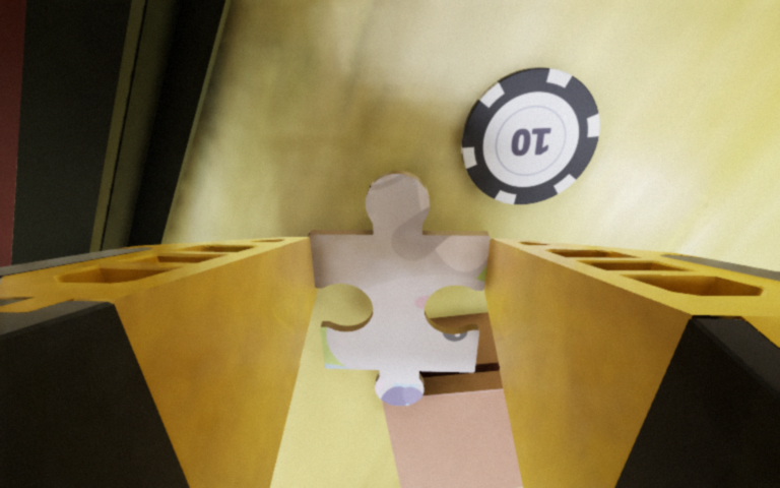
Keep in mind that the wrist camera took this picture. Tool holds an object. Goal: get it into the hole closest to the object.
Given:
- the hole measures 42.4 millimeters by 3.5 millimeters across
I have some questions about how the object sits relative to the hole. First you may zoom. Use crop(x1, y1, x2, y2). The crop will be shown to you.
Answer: crop(200, 38, 650, 488)
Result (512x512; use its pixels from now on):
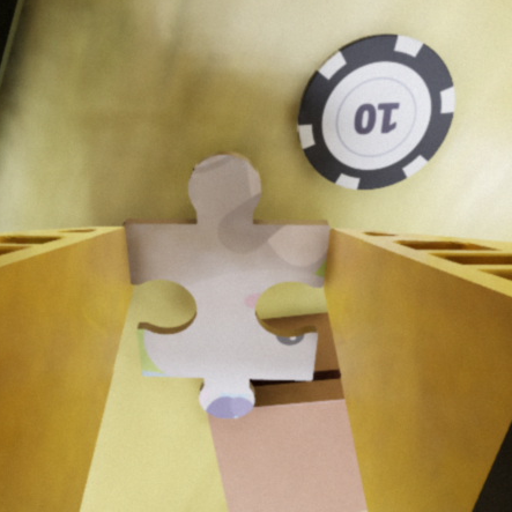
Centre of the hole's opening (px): [311, 376]
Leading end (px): [227, 415]
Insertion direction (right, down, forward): [0.14, 0.88, 0.46]
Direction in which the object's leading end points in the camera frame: [0.02, 0.88, 0.47]
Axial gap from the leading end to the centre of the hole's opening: 2 mm
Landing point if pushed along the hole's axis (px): [228, 419]
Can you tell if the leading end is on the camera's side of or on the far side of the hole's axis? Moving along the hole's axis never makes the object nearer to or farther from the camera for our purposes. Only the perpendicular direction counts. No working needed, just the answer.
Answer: Camera's side
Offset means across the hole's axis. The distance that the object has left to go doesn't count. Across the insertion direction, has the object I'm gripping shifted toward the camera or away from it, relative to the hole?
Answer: It has shifted toward the camera.
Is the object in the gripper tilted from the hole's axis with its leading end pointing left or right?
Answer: Left
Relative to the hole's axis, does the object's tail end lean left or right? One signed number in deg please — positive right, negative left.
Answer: 7
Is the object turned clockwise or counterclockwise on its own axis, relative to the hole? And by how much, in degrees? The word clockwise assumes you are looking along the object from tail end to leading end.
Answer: Clockwise, 2°
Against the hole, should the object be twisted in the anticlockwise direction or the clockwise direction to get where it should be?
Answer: anticlockwise
